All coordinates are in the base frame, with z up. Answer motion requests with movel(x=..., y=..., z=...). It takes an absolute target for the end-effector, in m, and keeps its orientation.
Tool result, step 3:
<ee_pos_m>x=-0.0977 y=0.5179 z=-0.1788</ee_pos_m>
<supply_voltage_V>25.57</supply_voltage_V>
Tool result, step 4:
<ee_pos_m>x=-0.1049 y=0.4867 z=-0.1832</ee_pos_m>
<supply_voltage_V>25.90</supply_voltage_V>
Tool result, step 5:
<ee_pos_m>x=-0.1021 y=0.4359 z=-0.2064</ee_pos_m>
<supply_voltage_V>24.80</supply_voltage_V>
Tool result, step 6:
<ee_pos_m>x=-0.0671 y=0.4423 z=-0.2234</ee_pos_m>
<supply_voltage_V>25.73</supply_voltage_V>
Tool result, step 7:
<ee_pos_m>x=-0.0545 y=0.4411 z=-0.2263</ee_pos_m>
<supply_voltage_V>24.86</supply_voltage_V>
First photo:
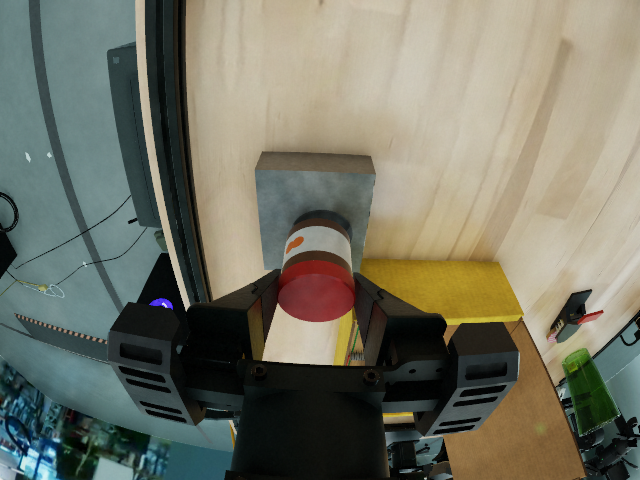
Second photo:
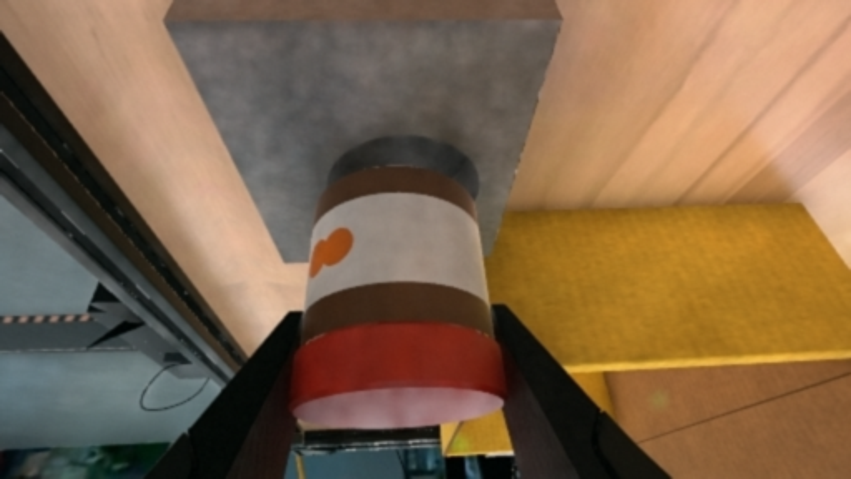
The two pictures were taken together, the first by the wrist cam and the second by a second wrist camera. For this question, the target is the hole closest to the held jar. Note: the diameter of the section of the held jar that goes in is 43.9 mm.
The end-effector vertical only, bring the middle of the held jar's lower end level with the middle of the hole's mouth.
movel(x=-0.0545, y=0.4411, z=-0.2357)
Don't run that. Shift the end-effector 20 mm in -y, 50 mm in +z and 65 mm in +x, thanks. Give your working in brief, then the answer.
Now at x=-0.0545 y=0.4411 z=-0.2263
Move by x=0.0650 y=-0.0200 z=0.0500
x: -0.0545 + 0.0650 = 0.0105
y: 0.4411 - 0.0200 = 0.4211
z: -0.2263 + 0.0500 = -0.1763
Final answer: movel(x=0.0105, y=0.4211, z=-0.1763)
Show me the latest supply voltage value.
24.86 V
